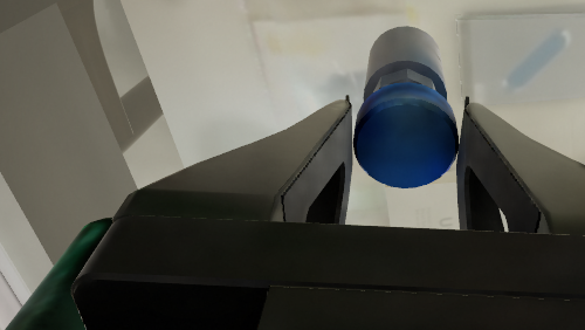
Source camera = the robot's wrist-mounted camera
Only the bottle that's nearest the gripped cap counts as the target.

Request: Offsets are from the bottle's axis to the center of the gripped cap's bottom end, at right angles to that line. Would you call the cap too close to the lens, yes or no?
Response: Yes
